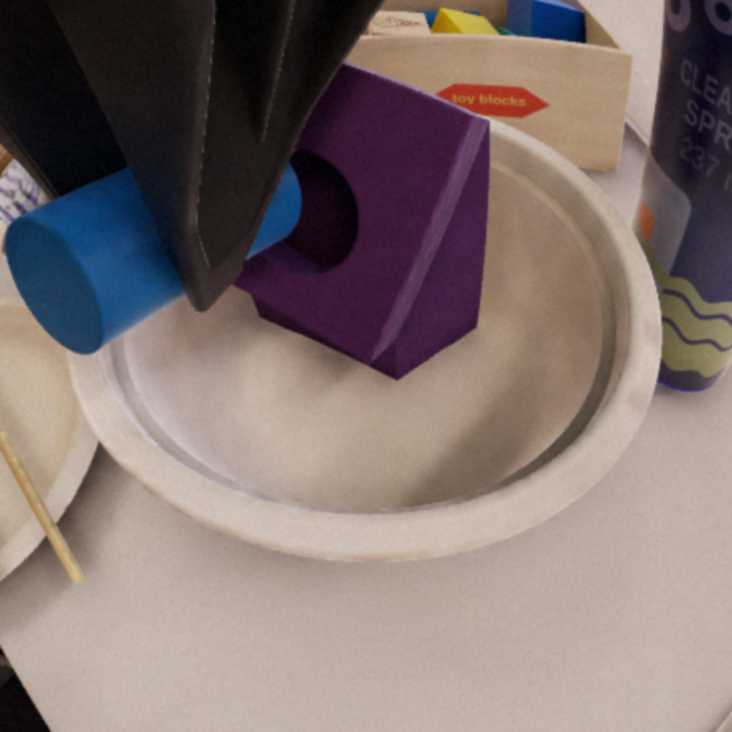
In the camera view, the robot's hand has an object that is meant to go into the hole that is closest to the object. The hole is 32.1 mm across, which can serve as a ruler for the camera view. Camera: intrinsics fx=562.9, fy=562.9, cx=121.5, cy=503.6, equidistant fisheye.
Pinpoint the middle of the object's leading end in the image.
(250,187)
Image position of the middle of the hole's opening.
(296,213)
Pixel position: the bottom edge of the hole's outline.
(314,275)
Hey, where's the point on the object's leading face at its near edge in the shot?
(297,175)
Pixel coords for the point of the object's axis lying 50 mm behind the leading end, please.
(87,267)
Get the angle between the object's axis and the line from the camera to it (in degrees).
43°
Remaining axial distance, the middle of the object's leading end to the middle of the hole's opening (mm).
5.0 mm
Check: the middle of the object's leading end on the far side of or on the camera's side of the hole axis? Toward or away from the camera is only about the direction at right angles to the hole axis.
Far side
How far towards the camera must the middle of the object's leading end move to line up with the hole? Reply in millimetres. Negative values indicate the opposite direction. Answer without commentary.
7.0
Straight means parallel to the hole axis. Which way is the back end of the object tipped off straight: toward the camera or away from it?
The back end is tipped away from the camera.
